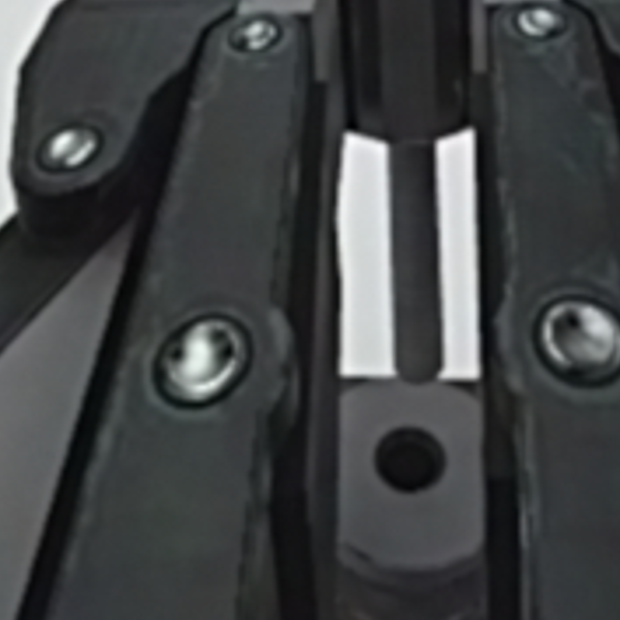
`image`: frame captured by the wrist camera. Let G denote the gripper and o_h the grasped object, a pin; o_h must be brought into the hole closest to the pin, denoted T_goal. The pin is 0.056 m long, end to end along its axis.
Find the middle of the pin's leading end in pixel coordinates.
(419, 374)

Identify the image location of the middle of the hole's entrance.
(409, 459)

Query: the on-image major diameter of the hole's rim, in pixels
63 px

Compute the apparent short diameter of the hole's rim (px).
58 px

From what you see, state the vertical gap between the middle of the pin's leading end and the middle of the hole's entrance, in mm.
13.4 mm

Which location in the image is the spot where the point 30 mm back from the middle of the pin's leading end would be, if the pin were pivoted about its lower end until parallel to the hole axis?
(433, 120)

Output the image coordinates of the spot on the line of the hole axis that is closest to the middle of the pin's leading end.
(415, 353)

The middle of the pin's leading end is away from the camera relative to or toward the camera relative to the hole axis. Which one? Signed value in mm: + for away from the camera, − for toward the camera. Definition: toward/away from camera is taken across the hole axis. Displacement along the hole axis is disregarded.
-2.7

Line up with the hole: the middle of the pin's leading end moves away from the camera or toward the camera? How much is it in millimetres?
away, 2.7 mm

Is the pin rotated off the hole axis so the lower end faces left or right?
right

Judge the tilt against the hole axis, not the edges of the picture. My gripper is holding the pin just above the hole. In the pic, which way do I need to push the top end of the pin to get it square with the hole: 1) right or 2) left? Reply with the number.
1

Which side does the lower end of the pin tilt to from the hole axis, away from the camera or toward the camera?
toward

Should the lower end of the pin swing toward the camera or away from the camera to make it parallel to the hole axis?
away
